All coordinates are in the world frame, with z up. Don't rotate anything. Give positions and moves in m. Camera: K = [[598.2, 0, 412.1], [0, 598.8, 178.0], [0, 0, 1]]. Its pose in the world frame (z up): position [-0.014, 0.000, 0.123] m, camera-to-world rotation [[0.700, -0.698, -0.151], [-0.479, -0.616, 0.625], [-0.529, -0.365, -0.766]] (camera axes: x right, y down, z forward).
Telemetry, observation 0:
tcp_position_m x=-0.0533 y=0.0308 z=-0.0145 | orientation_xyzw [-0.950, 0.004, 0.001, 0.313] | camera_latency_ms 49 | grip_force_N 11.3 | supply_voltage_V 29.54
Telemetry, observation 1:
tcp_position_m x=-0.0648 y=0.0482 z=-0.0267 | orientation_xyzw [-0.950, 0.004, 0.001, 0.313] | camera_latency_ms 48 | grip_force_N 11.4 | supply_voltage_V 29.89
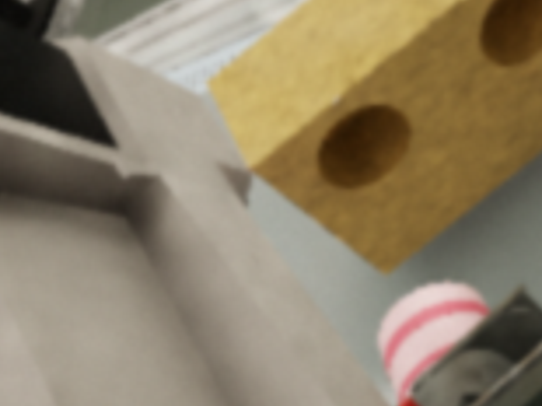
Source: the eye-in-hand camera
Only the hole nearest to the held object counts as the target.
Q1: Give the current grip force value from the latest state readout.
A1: 11.4 N
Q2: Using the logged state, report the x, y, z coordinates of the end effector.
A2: x=-0.0648 y=0.0482 z=-0.0267
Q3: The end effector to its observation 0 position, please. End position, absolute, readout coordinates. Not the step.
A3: x=-0.0533 y=0.0308 z=-0.0145
